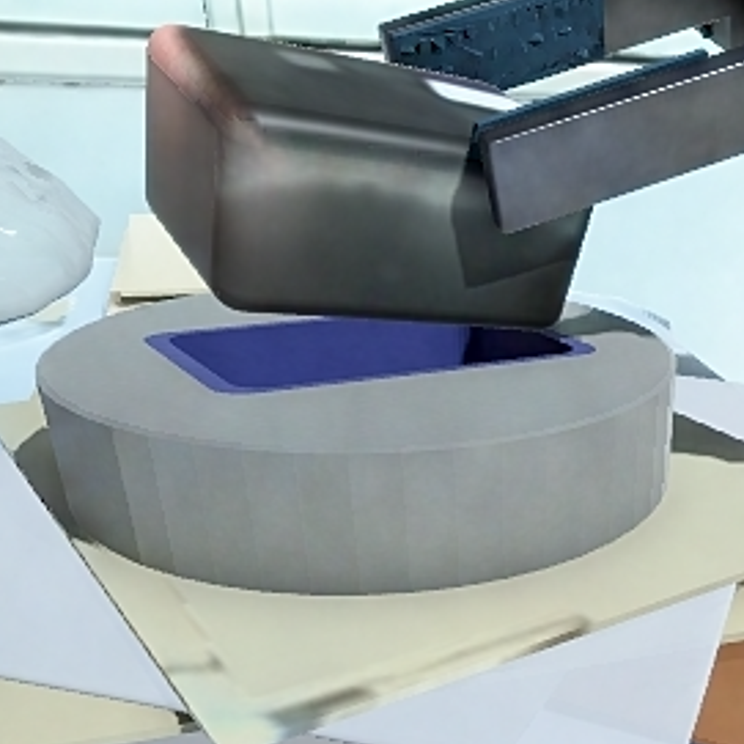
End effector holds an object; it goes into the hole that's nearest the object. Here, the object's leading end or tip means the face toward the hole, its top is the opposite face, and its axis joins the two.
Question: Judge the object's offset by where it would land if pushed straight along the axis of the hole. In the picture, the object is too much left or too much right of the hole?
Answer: Too much left
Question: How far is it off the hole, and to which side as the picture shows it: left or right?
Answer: 2 mm to the left
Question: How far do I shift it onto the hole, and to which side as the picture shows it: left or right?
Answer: 2 mm to the right
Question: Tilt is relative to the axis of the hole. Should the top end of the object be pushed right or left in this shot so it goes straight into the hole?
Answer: Left.
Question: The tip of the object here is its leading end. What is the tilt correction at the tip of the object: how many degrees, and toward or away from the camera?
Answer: 13° toward the camera
